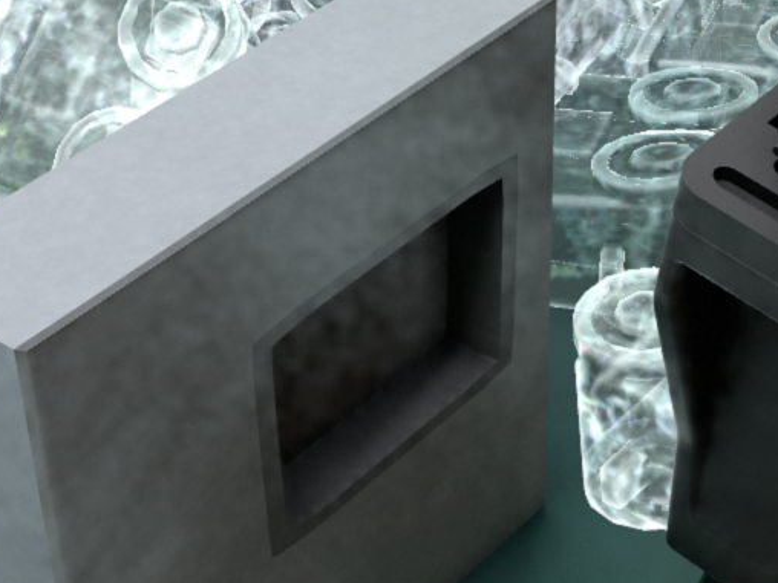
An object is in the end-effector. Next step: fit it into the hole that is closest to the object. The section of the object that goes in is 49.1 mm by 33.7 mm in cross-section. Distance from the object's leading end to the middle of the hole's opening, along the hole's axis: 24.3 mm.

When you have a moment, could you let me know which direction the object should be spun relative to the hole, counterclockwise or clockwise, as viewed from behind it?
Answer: Clockwise

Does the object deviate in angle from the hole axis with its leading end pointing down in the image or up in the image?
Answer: down

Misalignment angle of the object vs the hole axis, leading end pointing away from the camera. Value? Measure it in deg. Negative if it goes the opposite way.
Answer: 2.9

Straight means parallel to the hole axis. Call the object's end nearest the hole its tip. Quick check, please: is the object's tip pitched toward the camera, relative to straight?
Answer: No

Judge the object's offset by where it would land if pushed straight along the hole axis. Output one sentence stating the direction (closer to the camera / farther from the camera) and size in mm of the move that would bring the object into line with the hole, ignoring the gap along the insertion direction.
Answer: Move it 23 mm closer to the camera.

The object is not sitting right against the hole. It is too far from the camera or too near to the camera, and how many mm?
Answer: Too far from the camera, by 23 mm.

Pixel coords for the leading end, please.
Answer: (643, 329)

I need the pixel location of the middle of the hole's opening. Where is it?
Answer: (396, 352)

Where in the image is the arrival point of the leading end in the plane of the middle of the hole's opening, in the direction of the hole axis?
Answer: (517, 271)
